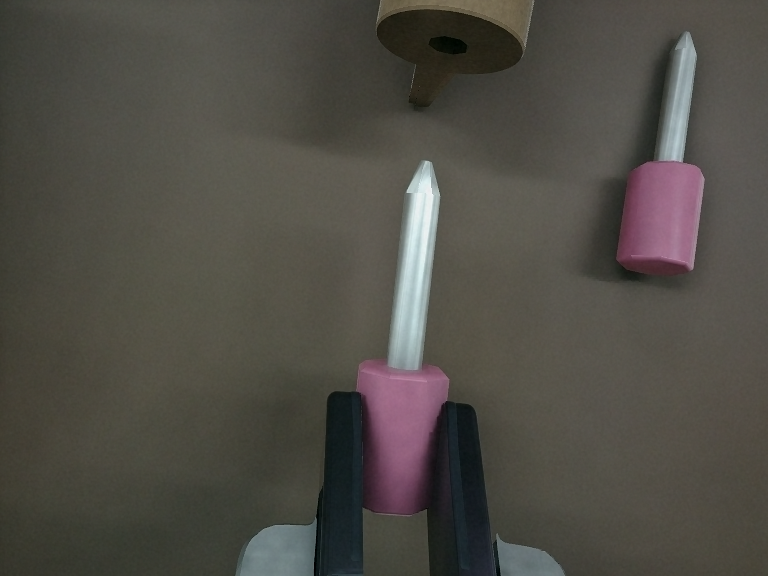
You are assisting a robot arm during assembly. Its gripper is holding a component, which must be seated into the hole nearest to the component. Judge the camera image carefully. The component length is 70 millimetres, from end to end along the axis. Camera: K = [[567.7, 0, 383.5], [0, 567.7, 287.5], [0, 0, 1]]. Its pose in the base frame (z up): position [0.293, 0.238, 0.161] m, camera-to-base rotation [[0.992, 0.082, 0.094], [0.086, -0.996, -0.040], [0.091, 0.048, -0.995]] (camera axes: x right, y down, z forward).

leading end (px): [425, 161]
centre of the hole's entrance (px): [448, 45]
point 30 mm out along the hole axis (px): [421, 191]
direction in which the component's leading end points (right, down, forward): [0.11, -0.99, -0.04]
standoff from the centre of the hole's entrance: 23.8 mm
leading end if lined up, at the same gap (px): [426, 161]
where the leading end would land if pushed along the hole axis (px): [447, 44]
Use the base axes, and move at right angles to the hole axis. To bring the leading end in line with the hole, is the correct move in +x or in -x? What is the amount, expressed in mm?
+x, 0.3 mm
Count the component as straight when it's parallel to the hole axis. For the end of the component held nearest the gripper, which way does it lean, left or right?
right
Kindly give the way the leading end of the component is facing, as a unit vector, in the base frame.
[0.02, 1.00, 0.00]
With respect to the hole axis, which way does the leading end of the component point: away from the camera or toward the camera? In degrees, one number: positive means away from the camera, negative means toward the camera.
0
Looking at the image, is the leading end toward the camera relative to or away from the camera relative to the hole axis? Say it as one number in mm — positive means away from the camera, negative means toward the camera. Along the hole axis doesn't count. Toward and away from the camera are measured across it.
-0.6
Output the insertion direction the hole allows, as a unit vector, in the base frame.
[0.10, 1.00, 0.00]
